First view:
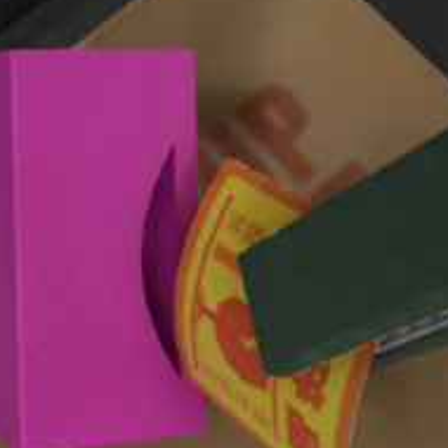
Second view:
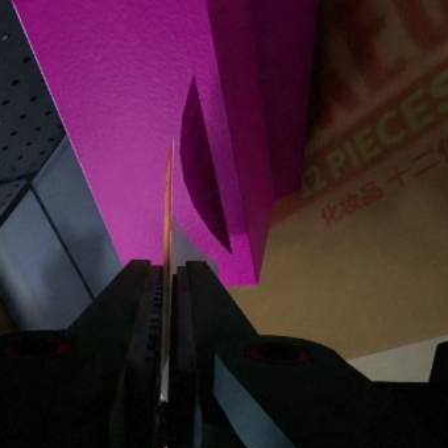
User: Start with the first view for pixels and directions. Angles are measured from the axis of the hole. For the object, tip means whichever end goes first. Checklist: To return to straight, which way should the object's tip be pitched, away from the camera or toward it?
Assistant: The tip should be pitched 13° away from the camera.
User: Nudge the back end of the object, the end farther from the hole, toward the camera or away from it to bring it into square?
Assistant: Toward the camera
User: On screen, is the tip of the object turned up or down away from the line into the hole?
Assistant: up
